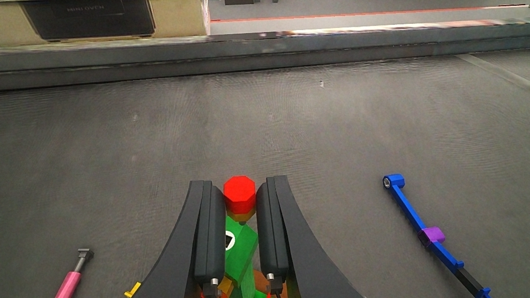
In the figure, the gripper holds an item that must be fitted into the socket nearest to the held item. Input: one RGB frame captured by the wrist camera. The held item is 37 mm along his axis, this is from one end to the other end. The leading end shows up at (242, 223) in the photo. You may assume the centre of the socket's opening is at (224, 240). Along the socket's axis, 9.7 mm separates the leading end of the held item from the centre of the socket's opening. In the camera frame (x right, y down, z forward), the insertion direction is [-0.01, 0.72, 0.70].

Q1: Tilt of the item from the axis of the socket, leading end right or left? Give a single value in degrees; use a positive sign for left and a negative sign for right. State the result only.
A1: 1
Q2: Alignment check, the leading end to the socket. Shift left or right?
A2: left
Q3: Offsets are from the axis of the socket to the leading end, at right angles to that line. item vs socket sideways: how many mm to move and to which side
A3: 13 mm, left
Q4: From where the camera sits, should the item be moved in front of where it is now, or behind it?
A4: in front
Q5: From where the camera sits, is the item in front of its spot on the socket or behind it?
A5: behind
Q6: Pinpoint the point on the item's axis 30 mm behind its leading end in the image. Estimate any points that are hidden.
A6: (240, 195)
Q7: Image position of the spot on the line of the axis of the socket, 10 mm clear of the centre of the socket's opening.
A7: (222, 232)
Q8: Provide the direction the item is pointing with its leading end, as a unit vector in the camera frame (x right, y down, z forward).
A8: [-0.02, 0.70, 0.71]
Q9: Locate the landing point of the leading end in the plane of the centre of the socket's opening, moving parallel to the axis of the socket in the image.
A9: (243, 230)
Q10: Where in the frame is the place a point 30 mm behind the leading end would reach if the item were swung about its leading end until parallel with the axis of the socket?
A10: (239, 194)
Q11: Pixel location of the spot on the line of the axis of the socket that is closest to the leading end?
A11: (222, 233)
